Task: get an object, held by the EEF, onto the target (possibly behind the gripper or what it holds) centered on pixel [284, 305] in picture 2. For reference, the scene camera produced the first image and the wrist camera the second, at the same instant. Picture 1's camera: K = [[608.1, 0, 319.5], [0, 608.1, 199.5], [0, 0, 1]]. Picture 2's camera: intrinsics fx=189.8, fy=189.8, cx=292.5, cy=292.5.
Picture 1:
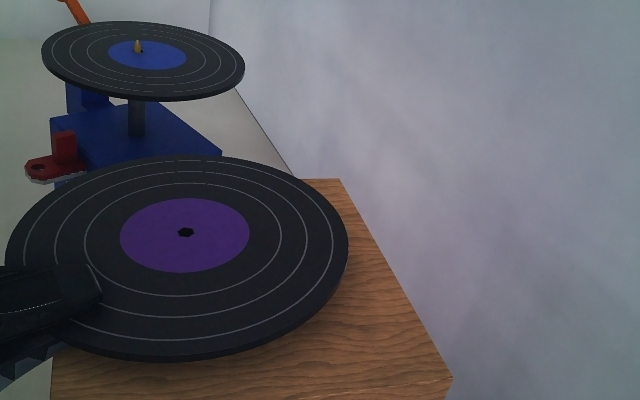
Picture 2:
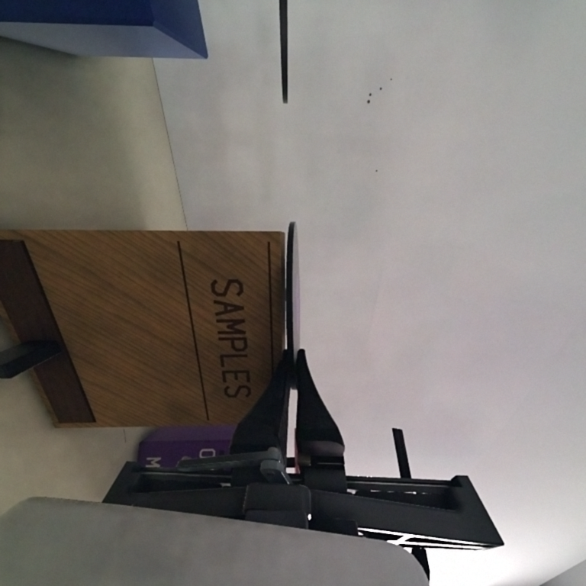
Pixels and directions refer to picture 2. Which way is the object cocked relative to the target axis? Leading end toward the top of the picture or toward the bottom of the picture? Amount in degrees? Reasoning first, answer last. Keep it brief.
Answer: Leading end at (293, 303)
10 mm back along its center line: (303, 303)
If it were straight, that would be at (303, 303)
The difference has a component of 0.1 px toward the top of the picture
At about 1.03 px/mm, that's 0.1 / 1.03 = 0.1 mm
Its rear end leans asin(0.1 / 10) = 1° that way, so its leading end points toward the bottom of the picture
So: down, 1 degree
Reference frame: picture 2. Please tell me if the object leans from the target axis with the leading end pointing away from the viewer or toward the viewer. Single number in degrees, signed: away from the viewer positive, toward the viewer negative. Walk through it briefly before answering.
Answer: If it were straight, the object would be seen about 92° from end-on
It's seen about 86° from end-on
Its rear end leans 92 - 86 = 6° toward the viewer, so its leading end points away from the viewer
So: 6
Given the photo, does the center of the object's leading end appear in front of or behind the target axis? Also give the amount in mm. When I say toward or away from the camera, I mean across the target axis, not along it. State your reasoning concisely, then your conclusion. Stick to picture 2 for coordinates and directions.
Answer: Picture 2: leading end at (293, 303), target at (284, 305)
Picture 1: leading end at (186, 239), target at (236, 267)
Let g be the gap along the axis, d the offset away from picture 2's camera, and s the offset downward in picture 2
s ≈ -1.8 mm
In picture 2 it looks 9.1 mm out along the axis: 1.0 g + 0.02 d = 9.1
In picture 1 it looks -24.6 mm across the axis (right is positive): 0.99 d - 0.1 s = -24.6
Solving: g = 9.6 mm, d = -25.0 mm
So: in front, 25.0 mm
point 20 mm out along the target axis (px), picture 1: (241, 233)
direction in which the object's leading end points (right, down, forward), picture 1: [-0.08, 0.84, 0.53]
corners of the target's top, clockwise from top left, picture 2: (280, 230), (285, 232), (285, 333), (283, 425)
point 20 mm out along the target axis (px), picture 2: (302, 305)
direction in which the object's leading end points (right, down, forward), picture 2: [-1.00, 0.01, 0.06]
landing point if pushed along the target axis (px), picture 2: (283, 303)
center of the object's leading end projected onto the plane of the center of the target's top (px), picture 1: (185, 255)
